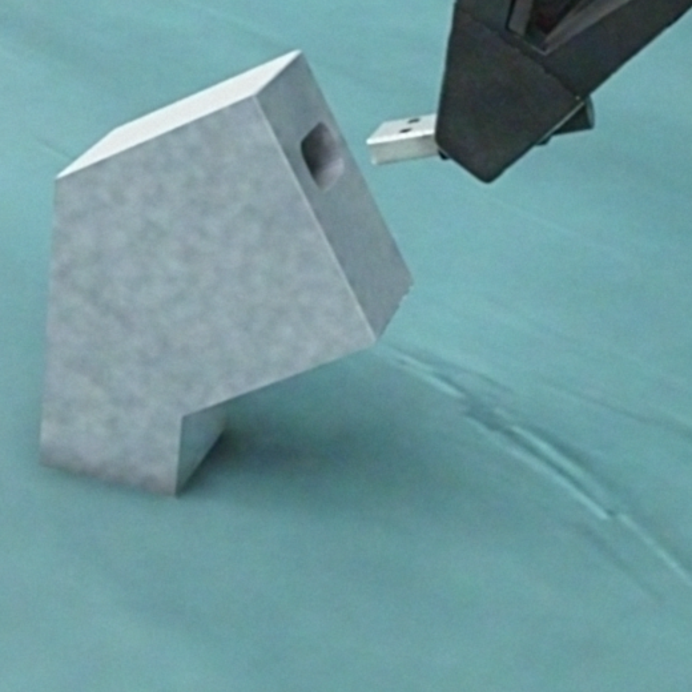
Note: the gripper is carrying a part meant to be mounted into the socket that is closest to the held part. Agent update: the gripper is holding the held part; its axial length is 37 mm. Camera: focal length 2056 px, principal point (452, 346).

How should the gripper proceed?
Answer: Swing the part's rear end 12.6 degrees toward the top of the picture, pivoting on its leading end. Shift the part 2 mm toward the top of the picture and 9 mm to the far side. Then push it straight in.

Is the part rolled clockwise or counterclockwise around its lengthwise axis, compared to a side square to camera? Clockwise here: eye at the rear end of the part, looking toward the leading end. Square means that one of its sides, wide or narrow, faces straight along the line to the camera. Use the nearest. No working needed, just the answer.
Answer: Counterclockwise

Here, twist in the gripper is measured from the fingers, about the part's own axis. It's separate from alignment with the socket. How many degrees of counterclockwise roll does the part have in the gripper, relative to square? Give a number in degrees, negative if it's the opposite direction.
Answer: -1.5

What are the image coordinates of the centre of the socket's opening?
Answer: (322, 156)

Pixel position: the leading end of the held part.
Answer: (379, 143)

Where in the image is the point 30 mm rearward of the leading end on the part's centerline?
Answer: (549, 116)

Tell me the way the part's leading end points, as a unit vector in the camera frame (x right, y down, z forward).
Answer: [-0.95, 0.12, 0.28]

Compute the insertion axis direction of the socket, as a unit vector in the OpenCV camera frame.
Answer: [-0.88, 0.32, 0.34]

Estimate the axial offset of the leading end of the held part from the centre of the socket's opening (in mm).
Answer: 14 mm

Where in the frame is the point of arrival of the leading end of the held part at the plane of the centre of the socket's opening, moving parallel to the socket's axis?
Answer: (308, 172)

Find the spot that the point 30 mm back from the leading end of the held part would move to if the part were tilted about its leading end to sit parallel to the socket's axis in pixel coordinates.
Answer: (537, 78)
